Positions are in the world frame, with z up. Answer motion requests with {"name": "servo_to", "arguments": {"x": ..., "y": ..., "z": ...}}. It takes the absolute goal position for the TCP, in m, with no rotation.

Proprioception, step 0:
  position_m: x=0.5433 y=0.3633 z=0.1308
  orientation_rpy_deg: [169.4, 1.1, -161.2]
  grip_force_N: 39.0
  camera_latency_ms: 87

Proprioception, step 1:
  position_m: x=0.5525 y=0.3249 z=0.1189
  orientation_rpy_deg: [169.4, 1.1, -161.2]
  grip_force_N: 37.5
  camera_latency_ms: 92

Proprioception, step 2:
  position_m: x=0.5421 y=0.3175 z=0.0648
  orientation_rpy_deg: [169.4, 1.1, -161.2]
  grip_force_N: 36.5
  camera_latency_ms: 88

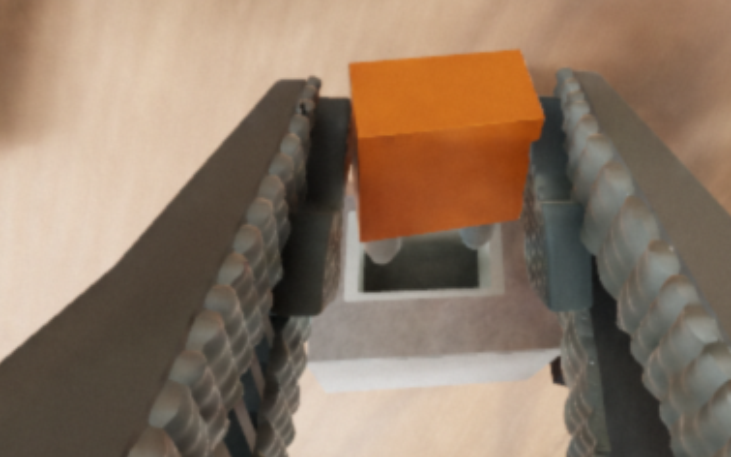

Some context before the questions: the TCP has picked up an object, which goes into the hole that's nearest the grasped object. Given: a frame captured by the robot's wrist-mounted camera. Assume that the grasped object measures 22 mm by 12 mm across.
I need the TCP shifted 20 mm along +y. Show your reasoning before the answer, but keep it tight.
Now at x=0.5421 y=0.3175 z=0.0648
Move by x=0.0000 y=0.0200 z=0.0000
x: 0.5421 + 0.0000 = 0.5421
y: 0.3175 + 0.0200 = 0.3375
z: 0.0648 + 0.0000 = 0.0648
Answer: {"name": "servo_to", "arguments": {"x": 0.5421, "y": 0.3375, "z": 0.0648}}
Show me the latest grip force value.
36.5 N
